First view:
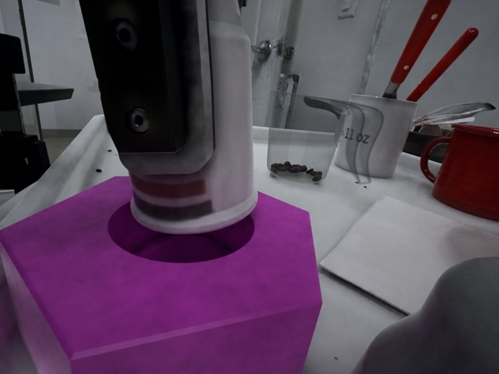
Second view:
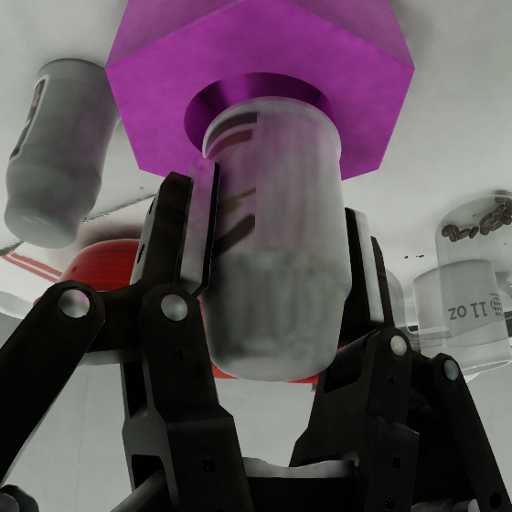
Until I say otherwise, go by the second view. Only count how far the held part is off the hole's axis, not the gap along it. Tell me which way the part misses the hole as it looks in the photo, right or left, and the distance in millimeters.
Right, 3.7 millimeters

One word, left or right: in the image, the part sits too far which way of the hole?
right

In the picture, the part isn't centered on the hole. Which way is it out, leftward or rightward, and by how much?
Rightward, 3.7 mm

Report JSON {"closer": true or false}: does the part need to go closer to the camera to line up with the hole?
{"closer": true}

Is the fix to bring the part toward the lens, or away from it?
Toward the lens, 4.4 mm.

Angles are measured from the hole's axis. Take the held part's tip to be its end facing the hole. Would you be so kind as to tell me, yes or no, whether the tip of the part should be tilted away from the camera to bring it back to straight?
No

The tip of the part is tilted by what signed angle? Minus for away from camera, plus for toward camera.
-9°

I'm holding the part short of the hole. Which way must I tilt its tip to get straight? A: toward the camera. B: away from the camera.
A
